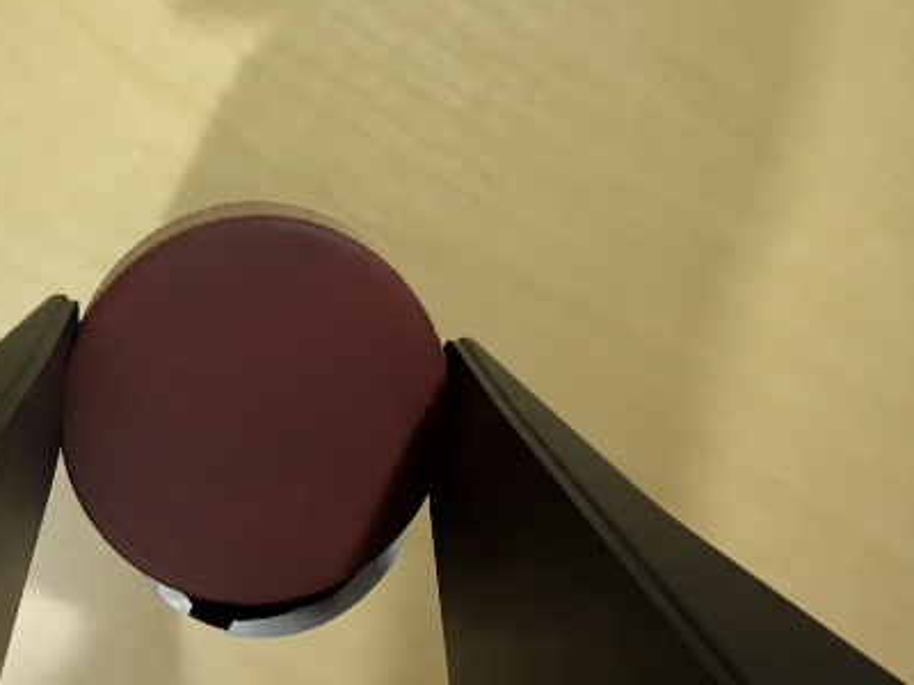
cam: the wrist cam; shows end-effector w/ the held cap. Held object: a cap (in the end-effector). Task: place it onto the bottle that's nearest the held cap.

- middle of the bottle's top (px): (270,499)
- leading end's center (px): (253,381)
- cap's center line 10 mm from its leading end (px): (258,408)
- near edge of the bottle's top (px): (248,356)
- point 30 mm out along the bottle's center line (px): (293,647)
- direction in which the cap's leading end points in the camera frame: [-0.11, -0.03, 0.99]

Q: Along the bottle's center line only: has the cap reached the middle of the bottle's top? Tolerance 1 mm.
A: no
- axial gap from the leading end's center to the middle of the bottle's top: 8.3 mm
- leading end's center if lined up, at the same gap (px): (275,532)
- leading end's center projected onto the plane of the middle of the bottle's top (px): (250,358)

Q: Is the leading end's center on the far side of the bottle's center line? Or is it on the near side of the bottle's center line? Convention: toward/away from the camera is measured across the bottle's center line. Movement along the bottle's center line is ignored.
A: near side

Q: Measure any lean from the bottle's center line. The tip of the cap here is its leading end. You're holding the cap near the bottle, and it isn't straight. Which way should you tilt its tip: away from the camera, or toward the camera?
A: toward

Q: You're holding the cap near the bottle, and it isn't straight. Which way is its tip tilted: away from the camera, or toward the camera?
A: away

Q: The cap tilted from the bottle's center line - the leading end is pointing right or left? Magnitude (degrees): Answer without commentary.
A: 0°
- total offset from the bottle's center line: 18.0 mm
